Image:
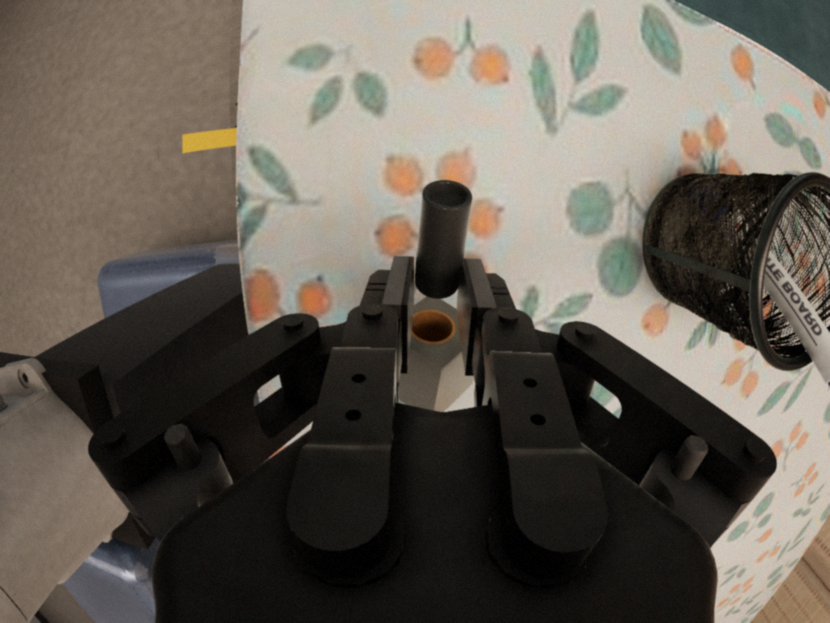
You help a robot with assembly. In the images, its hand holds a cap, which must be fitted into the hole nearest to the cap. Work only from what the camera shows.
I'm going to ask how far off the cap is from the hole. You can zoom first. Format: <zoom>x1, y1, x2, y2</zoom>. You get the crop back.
<zoom>280, 80, 550, 350</zoom>
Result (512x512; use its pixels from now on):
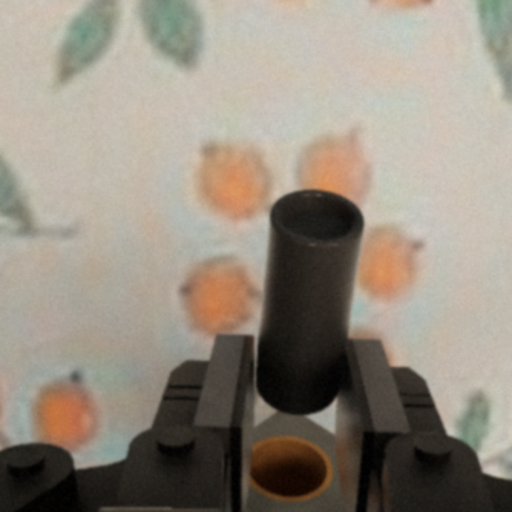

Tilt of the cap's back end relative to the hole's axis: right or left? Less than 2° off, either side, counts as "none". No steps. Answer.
none

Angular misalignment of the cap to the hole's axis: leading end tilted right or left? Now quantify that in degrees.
0°

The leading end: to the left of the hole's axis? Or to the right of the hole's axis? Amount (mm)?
0.3 mm left

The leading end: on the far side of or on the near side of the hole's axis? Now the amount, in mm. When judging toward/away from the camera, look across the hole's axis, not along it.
2.0 mm to the near side

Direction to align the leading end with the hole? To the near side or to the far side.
far side

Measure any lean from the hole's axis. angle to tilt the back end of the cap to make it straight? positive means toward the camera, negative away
-10°

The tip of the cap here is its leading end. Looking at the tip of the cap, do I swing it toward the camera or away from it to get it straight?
Toward
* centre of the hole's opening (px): (287, 467)
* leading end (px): (297, 383)
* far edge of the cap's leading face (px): (301, 352)
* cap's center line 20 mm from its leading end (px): (307, 301)
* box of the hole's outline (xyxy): [248, 440, 326, 496]
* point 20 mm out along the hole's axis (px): (298, 391)
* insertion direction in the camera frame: [-0.07, 0.73, 0.68]
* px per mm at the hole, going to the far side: 3.5
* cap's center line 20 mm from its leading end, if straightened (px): (309, 288)
